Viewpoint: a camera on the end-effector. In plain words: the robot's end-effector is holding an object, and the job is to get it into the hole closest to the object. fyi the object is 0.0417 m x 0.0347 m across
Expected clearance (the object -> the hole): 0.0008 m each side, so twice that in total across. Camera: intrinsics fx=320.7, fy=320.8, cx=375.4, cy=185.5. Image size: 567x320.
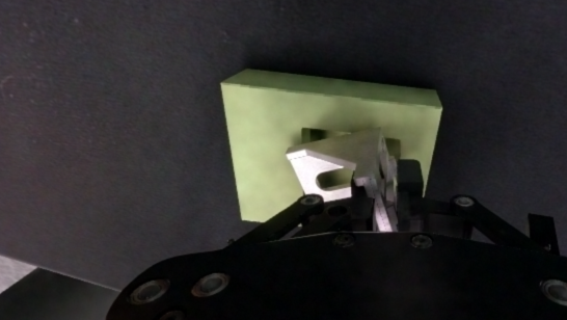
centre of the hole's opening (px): (351, 171)
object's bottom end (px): (348, 170)
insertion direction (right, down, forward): [0.05, -0.52, 0.85]
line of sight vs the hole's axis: 29.7 degrees
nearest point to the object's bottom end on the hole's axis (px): (350, 173)
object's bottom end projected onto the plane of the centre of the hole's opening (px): (348, 168)
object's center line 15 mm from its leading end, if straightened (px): (343, 188)

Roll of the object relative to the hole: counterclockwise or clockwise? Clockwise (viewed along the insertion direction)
counterclockwise

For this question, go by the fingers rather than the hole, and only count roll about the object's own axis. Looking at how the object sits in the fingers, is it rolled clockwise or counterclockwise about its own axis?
counterclockwise

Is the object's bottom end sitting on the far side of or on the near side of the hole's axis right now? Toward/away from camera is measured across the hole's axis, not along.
near side

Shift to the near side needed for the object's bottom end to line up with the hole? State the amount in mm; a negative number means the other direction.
-1.4

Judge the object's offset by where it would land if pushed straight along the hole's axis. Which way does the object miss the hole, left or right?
left

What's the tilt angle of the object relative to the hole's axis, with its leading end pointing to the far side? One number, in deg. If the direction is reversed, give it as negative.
-0.2
